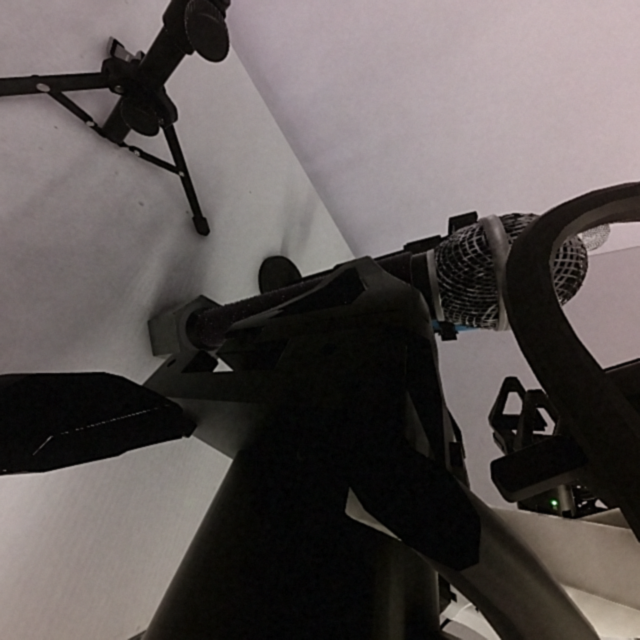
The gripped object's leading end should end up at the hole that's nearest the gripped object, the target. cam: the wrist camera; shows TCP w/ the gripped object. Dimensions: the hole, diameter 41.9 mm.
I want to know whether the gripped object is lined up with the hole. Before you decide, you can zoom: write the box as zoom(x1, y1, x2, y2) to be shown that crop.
zoom(150, 270, 250, 370)
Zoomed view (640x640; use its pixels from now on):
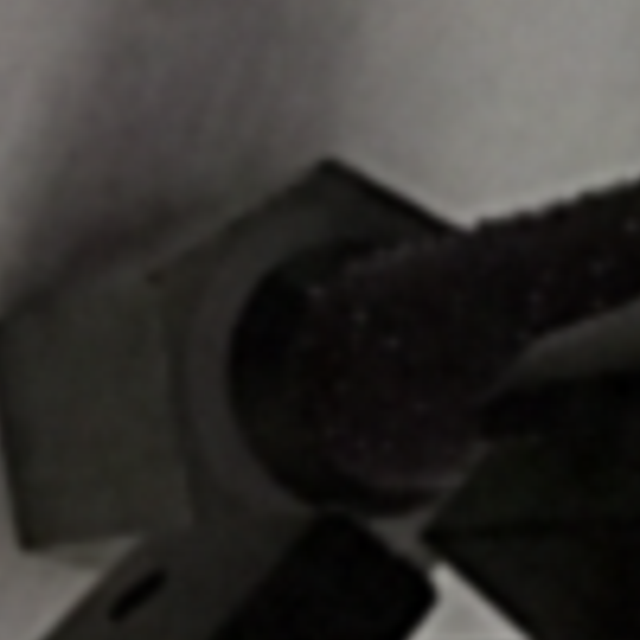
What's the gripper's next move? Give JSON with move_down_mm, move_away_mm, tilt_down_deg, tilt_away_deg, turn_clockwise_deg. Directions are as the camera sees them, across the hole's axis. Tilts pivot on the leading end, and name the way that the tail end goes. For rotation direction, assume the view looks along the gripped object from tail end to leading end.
{"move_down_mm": 0.0, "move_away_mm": -3.3, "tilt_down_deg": -1, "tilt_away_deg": 1, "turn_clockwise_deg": 0}
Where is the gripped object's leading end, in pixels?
[404, 371]
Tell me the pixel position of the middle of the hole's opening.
[373, 377]
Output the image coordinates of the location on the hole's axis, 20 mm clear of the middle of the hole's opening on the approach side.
[459, 360]
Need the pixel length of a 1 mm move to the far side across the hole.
6.3
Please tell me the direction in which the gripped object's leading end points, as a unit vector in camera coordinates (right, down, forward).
[-0.85, 0.13, 0.51]
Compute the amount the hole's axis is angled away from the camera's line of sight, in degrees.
33
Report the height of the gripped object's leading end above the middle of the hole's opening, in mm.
2.6
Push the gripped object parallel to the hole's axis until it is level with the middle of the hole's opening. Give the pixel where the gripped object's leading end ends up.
[393, 373]
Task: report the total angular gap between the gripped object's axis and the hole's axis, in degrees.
1
